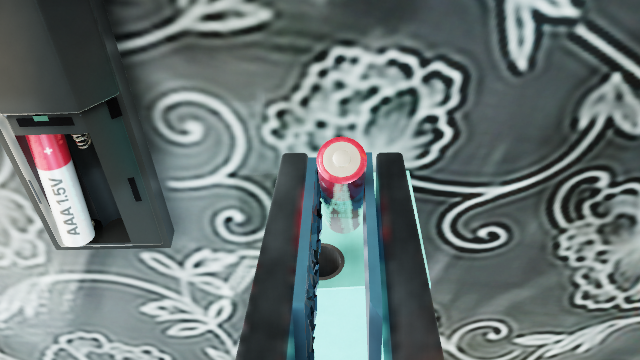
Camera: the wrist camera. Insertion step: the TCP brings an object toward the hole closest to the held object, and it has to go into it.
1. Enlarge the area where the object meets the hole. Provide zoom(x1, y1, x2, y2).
zoom(200, 50, 470, 320)
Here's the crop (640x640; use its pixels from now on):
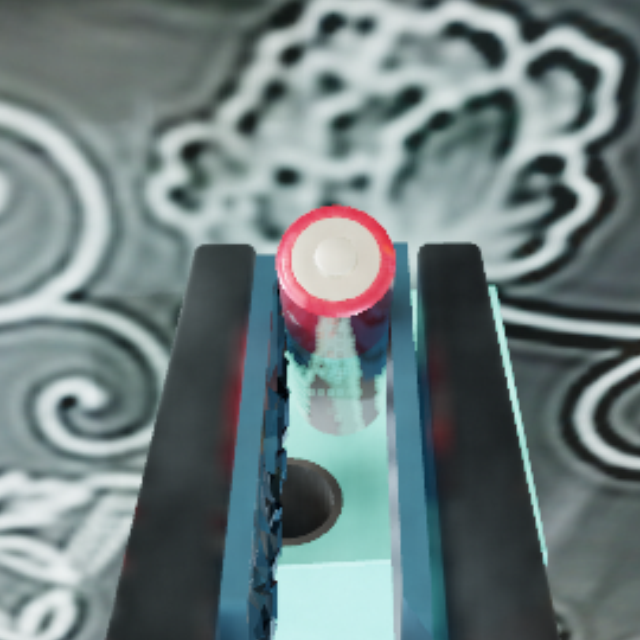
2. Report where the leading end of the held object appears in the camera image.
(339,392)
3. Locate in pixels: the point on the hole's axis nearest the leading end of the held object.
(280,389)
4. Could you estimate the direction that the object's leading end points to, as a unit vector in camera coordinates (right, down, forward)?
[0.04, 0.31, 0.95]
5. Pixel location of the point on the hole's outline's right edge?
(333,499)
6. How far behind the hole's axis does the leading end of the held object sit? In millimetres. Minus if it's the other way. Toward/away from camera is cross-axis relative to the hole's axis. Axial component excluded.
-0.7
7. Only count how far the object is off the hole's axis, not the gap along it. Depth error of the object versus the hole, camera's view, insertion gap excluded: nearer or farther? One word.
nearer
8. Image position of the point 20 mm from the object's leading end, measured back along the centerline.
(338,339)
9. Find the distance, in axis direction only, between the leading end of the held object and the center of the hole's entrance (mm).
20.1
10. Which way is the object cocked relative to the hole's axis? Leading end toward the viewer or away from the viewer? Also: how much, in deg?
26.6° away
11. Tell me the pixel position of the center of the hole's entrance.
(286,500)
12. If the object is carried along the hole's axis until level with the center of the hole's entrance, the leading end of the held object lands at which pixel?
(341,503)
